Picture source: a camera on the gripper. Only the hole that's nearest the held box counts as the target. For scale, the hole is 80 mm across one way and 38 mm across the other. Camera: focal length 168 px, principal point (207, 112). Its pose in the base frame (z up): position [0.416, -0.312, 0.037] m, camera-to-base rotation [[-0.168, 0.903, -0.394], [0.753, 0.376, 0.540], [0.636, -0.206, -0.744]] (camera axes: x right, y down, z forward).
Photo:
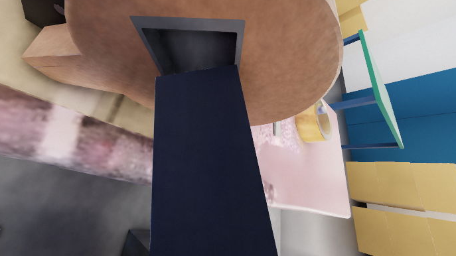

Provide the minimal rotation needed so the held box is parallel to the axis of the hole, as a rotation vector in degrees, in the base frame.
[0, 10, -11]
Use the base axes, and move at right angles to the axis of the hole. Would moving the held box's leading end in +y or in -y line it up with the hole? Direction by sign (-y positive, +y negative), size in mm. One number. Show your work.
Move right ≈ -6.3 mm, along [0.00, 0.84, 0.55]
Move away from the camera ≈ -7.7 mm, along [0.00, 0.55, -0.84]
y: -6.3 × 0.84 + -7.7 × 0.55 = -9.5 mm
=> 9.5
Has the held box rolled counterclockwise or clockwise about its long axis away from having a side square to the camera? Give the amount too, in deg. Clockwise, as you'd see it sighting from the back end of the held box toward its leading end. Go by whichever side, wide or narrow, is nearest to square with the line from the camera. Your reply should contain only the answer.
counterclockwise, 4°
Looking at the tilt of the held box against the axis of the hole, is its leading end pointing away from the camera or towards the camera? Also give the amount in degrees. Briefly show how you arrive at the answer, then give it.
If it were straight, the held box would be seen about 66° from end-on
It's seen about 64° from end-on
Its back end leans 66 - 64 = 2° towards the camera, so its leading end points away from the camera
=> away, 2°
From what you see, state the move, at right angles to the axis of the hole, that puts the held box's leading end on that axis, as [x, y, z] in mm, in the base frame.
[0.0, -9.5, 3.0]
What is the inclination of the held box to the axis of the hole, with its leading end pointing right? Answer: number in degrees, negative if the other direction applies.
-15
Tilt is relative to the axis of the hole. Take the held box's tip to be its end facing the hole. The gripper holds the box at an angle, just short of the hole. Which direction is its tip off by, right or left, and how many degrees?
Left, 15 degrees
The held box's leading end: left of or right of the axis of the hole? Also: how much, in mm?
right, 6.3 mm
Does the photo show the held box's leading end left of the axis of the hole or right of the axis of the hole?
right
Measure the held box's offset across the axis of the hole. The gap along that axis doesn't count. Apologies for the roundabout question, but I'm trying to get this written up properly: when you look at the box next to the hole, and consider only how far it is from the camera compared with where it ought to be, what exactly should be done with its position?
Move it closer to the camera
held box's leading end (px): (206, 108)
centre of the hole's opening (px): (200, 87)
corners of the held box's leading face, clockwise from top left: (154, 76), (236, 63), (232, 125), (191, 130)
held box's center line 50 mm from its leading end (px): (216, 199)
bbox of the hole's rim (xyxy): [140, 27, 237, 117]
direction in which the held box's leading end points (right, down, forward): [-0.10, -0.91, 0.41]
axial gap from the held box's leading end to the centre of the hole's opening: 9.3 mm
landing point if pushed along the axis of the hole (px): (208, 95)
